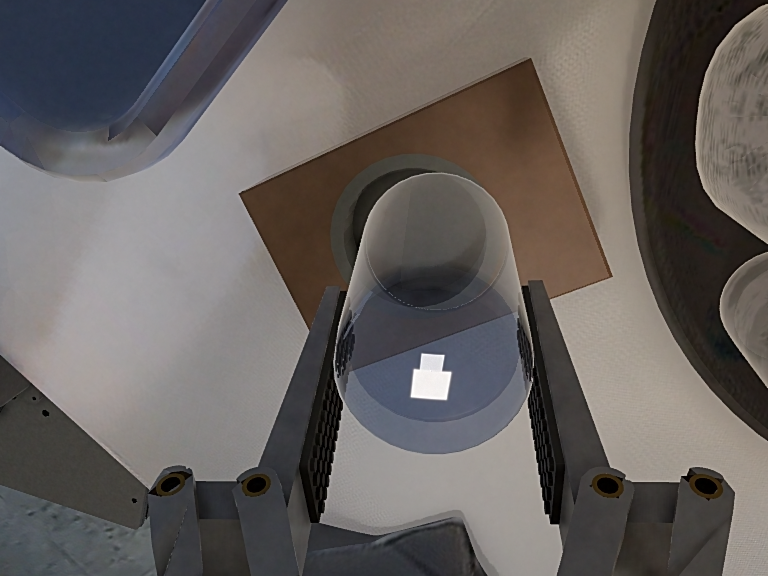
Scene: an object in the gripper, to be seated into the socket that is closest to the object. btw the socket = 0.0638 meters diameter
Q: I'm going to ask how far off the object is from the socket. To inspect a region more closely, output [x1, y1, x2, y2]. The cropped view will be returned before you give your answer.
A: [260, 40, 630, 410]
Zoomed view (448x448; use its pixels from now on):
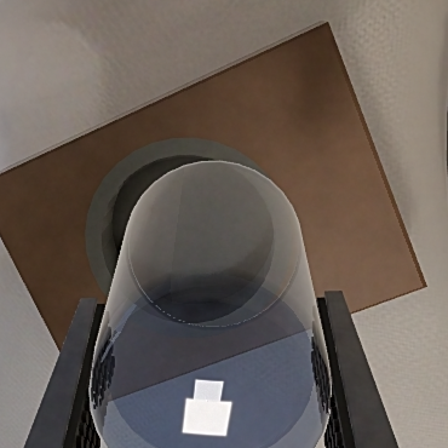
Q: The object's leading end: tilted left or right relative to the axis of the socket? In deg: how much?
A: left, 3°
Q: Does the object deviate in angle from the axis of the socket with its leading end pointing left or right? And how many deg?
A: left, 3°
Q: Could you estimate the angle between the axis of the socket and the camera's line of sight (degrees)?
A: 16°
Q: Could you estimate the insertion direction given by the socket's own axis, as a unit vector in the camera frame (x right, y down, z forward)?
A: [0.14, -0.33, 0.93]
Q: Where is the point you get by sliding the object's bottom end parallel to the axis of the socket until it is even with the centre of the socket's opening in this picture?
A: x=214, y=242
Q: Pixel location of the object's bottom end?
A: x=212, y=247
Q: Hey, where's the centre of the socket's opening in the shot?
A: x=186, y=242
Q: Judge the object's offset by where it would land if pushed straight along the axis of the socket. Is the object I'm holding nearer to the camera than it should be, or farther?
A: It's nearer than it should be.
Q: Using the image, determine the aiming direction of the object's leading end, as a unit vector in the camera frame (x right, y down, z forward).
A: [0.08, -0.34, 0.94]
